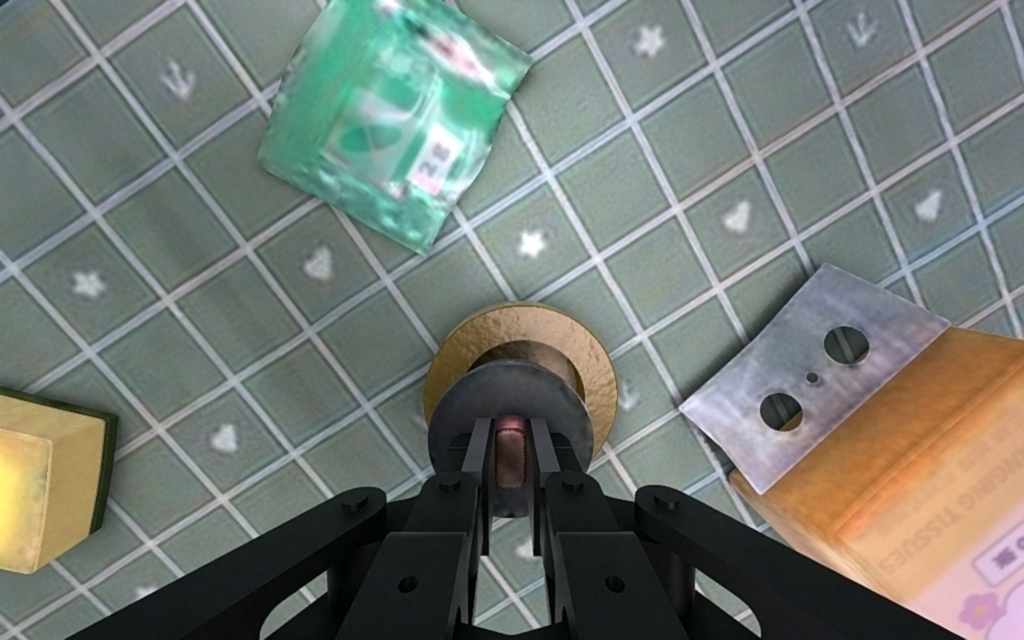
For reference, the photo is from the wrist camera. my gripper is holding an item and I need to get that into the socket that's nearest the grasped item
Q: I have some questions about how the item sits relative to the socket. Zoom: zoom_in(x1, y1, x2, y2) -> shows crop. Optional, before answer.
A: zoom_in(380, 280, 660, 560)
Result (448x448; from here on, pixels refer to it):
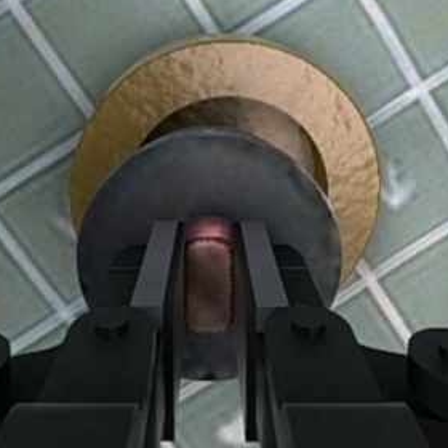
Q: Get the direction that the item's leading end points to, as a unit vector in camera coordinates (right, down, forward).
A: [0.00, -0.16, 0.99]
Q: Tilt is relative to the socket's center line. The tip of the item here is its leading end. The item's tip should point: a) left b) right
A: a
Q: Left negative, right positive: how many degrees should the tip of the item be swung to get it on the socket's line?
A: -3.6°
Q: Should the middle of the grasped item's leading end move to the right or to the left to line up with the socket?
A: Right
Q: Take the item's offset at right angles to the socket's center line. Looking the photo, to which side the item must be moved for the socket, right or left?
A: Right
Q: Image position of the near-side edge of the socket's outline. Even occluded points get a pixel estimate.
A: (210, 97)
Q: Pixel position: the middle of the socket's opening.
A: (227, 195)
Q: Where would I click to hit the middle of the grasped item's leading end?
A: (209, 228)
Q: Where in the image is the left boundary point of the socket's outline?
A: (127, 214)
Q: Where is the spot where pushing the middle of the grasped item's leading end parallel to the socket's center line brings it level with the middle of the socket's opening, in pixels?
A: (205, 192)
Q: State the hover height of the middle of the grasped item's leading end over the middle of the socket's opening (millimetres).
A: 23.8 mm
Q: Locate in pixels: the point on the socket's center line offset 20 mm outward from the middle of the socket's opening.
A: (234, 225)
